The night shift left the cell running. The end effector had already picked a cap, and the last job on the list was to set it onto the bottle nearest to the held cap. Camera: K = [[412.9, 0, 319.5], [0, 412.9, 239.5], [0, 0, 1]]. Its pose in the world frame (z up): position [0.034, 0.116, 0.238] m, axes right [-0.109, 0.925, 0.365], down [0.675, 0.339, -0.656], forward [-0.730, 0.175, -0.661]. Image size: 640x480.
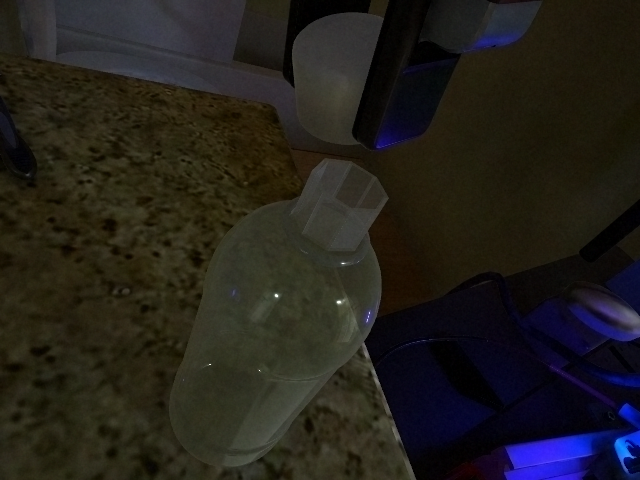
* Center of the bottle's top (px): [351, 184]
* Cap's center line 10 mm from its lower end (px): [349, 75]
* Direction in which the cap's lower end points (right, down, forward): [0.05, 0.56, 0.83]
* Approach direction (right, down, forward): [-0.37, 0.66, 0.66]
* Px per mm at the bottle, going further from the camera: 2.0
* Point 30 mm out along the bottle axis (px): [407, 84]
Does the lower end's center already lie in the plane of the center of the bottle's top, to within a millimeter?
No
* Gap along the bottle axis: 14.1 mm
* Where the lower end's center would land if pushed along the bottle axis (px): [329, 151]
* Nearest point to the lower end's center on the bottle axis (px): [374, 142]
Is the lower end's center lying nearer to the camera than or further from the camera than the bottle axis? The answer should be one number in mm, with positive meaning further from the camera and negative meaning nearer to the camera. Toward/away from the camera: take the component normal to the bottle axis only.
10.3
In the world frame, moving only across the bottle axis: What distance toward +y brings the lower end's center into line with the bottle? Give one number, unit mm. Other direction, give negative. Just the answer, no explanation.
7.8
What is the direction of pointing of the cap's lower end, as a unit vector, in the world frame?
[-0.23, 0.38, -0.90]
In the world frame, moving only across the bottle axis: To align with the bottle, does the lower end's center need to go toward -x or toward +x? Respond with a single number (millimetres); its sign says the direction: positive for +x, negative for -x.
12.0
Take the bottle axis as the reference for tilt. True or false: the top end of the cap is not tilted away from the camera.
True
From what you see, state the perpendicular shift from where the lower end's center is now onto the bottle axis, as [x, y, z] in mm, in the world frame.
[12.0, 7.8, 0.0]
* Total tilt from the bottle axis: 26°
